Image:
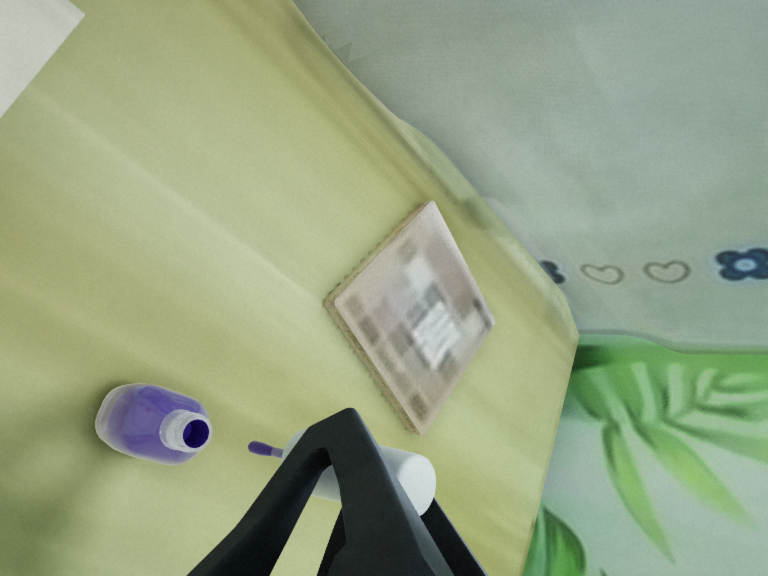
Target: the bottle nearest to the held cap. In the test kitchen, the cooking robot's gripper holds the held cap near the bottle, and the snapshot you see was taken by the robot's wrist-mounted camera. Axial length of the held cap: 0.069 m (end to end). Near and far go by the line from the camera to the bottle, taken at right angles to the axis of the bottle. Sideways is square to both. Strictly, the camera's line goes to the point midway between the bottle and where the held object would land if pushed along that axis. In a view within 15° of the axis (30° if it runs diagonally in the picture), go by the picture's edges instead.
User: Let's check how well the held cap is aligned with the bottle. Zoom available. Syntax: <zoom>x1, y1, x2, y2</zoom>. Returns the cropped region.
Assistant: <zoom>160, 370, 310, 520</zoom>
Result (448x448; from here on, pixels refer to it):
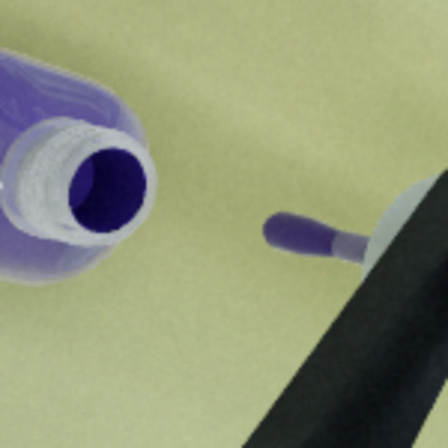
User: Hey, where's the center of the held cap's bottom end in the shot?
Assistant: [274, 228]
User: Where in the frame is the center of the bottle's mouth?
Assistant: [108, 190]
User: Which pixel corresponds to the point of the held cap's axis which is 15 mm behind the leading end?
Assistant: [358, 249]
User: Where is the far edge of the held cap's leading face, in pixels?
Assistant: [290, 232]
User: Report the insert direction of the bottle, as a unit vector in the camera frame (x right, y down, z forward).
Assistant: [-0.70, 0.06, 0.71]
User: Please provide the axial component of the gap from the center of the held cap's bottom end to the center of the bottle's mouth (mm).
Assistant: 23.9 mm
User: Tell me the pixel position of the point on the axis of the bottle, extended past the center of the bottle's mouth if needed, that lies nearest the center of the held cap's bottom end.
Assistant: [221, 218]
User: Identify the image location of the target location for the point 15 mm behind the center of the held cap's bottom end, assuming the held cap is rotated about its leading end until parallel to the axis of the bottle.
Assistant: [358, 249]
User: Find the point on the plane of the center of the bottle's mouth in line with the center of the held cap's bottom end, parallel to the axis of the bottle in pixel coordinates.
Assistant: [159, 200]
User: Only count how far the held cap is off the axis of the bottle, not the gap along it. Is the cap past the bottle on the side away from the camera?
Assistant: Yes
